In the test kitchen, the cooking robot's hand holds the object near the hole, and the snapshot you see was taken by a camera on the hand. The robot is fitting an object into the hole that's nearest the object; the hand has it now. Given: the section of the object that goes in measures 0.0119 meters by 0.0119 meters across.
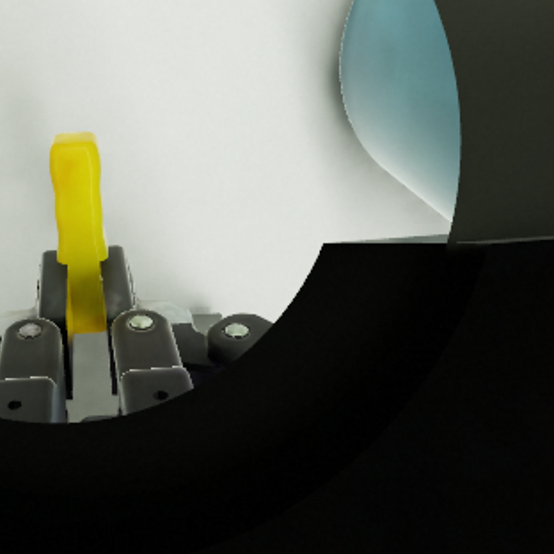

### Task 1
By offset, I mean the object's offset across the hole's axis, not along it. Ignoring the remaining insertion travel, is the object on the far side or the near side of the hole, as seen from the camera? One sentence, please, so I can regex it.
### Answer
It is on the far side.

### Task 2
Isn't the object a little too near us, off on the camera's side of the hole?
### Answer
No

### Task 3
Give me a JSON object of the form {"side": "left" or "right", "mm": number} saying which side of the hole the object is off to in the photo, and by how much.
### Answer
{"side": "left", "mm": 2.5}

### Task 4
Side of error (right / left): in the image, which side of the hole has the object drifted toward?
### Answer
Left
